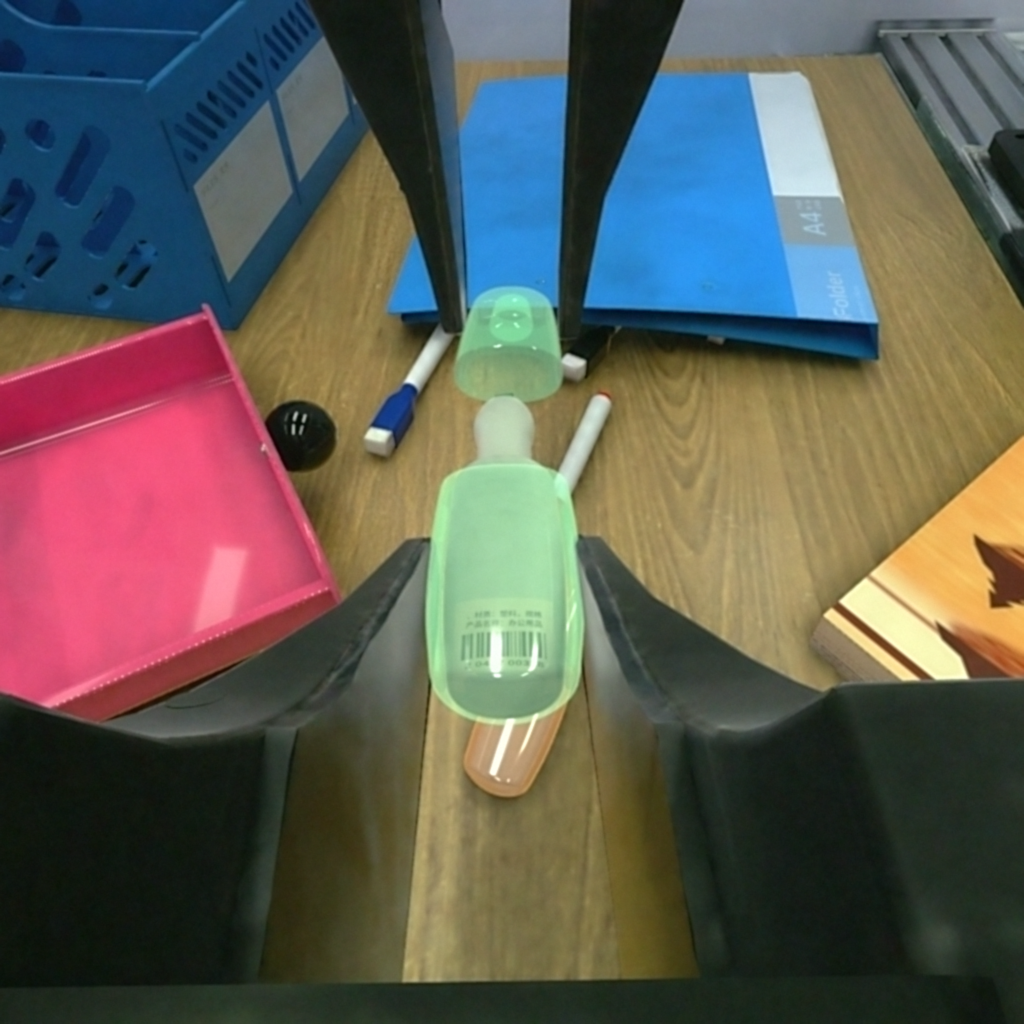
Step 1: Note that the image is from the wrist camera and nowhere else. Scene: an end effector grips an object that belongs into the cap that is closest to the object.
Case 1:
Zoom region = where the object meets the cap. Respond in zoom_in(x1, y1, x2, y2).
zoom_in(400, 320, 620, 540)
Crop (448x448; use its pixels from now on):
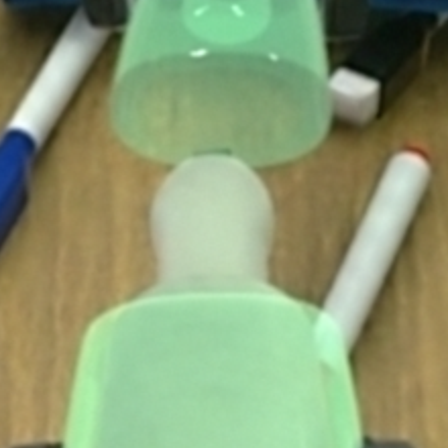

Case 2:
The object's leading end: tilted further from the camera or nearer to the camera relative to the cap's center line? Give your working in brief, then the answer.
Leading end at [212, 150]
30 mm back along its center line: [212, 326]
If it were straight, that would be at [201, 310]
The difference has a component of 16.0 px further from the camera
At about 8.24 px/mm, that's 16.0 / 8.24 = 1.9 mm
Its tail end leans asin(1.9 / 30) = 4° that way, so its leading end points nearer to the camera
Answer: nearer

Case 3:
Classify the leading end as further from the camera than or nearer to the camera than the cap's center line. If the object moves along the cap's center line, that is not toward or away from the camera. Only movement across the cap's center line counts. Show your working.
Leading end at [212, 150], cap at [220, 112]
Gap along the axis ≈ 4.8 mm
Pushed straight in, it lands at [214, 128]
Its miss has a component of 16.3 px further from the camera
Scale that way ≈ 7.77 px/mm
Offset = 16.3 / 7.77 = 2.1 mm
Answer: further

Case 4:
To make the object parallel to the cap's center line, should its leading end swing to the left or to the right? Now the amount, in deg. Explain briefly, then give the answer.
Leading end at [212, 150]
30 mm back along its center line: [212, 326]
If it were straight, that would be at [201, 310]
The difference has a component of 12.1 px to the right
At about 10.28 px/mm, that's 12.1 / 10.28 = 1.2 mm
Its tail end leans asin(1.2 / 30) = 2° that way, so its leading end points to the left
Answer: right, 2 degrees

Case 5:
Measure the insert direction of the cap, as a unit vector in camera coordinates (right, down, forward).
[0.03, -0.63, 0.77]

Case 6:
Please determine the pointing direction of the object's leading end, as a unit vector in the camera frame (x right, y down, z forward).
[-0.01, -0.68, 0.73]
